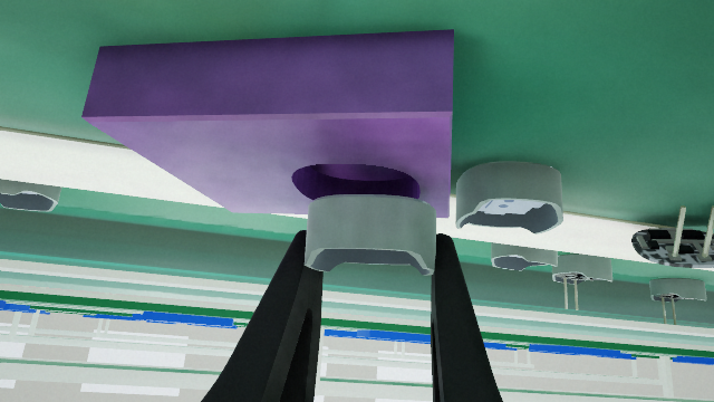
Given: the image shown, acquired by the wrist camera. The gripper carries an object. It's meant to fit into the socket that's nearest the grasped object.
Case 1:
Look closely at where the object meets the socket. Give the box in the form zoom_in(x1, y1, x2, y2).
zoom_in(210, 80, 480, 350)
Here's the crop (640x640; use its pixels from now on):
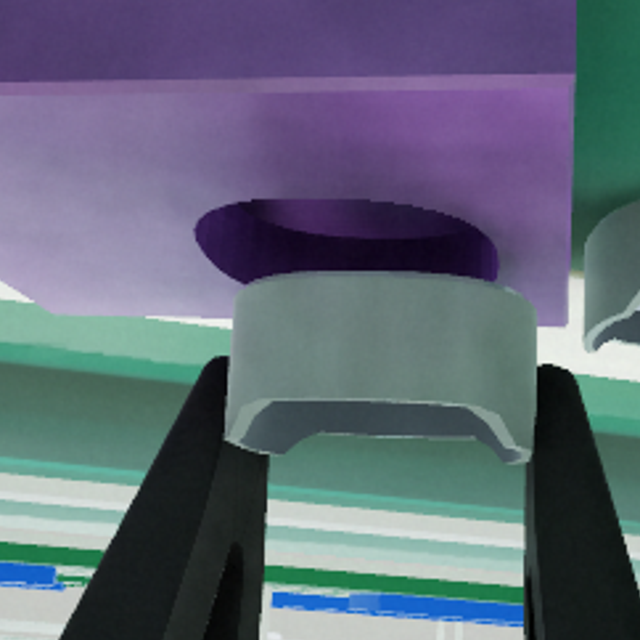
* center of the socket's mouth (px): [349, 259]
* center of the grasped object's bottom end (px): [387, 309]
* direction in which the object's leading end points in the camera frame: [0.05, -0.97, 0.22]
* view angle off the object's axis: 78.3 degrees
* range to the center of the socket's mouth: 9.9 cm
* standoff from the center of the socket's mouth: 5 mm
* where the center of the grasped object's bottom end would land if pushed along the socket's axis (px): [391, 255]
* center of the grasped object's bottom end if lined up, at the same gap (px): [345, 312]
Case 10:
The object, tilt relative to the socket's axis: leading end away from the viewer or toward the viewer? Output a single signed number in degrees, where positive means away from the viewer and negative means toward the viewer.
-3.5
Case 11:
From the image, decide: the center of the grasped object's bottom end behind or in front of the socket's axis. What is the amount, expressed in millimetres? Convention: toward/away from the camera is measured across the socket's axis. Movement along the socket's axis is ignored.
in front, 2 mm
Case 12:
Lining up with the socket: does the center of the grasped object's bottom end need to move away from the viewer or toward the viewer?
away
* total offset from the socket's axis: 4 mm
